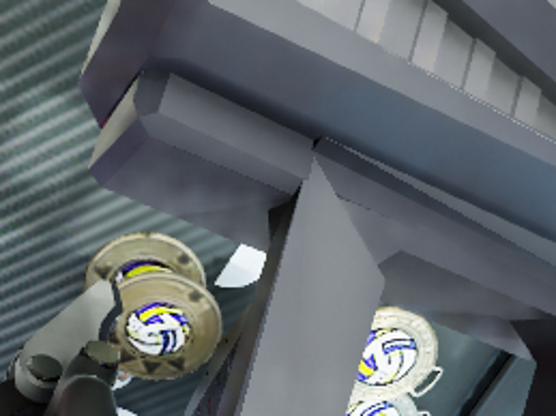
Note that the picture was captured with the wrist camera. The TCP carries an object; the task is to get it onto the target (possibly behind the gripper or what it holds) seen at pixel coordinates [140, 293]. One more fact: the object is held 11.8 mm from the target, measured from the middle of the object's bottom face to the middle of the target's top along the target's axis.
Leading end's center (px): (153, 329)
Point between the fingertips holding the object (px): (162, 317)
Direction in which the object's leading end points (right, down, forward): [-0.02, -0.53, 0.85]
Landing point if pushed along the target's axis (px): (153, 307)

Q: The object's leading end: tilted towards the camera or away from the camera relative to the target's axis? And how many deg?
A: 0.1° away

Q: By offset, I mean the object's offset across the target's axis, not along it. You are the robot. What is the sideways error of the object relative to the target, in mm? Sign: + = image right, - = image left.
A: +4.1 mm

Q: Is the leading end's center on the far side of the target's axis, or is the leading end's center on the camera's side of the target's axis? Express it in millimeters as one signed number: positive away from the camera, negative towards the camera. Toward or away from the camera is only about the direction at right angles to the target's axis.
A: 5.3

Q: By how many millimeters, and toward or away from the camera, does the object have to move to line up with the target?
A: 5.3 mm toward the camera.
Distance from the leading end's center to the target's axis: 6.7 mm
